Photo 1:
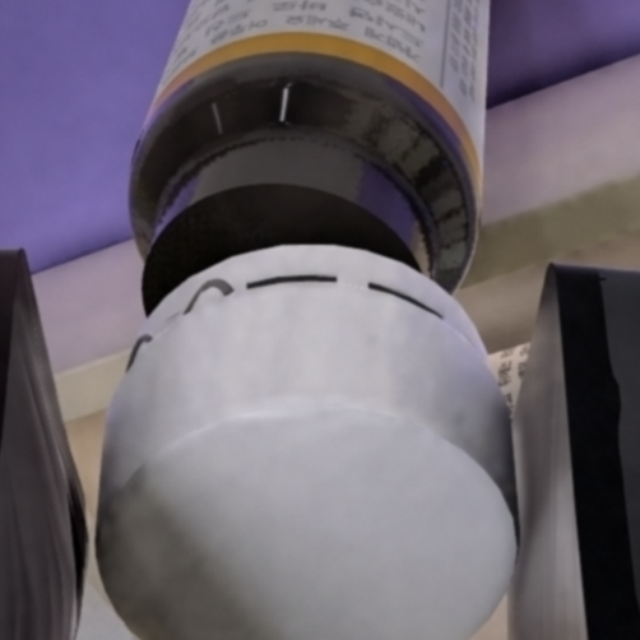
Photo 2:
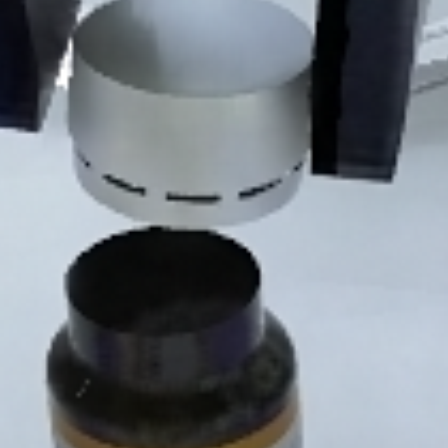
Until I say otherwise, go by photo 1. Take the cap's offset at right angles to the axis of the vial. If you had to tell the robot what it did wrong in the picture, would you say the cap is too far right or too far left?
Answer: I'd say it's too far right.
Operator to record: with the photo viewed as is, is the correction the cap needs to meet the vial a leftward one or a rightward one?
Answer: Leftward
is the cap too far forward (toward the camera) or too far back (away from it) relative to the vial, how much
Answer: too far forward, 3 mm
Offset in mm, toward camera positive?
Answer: 3 mm
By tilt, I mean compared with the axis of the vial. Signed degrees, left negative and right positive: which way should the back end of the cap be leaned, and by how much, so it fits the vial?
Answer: -6°
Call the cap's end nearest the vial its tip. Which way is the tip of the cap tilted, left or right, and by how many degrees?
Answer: Left, 6 degrees
